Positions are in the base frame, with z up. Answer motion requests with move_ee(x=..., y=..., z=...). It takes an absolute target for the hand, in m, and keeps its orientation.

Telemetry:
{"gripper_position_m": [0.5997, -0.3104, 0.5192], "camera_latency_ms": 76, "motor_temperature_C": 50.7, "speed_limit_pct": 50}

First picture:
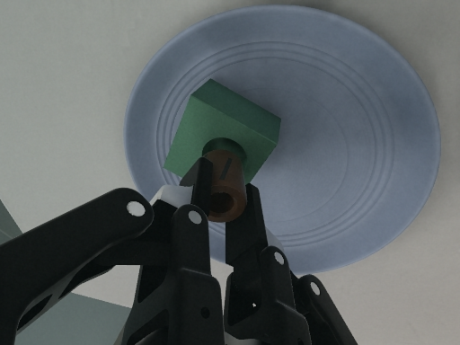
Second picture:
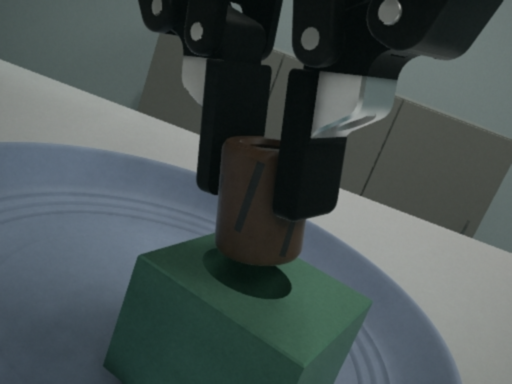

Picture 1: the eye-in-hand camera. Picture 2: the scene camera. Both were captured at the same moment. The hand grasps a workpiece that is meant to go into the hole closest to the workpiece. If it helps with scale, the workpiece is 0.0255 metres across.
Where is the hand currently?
[0.5997, -0.3104, 0.5192]
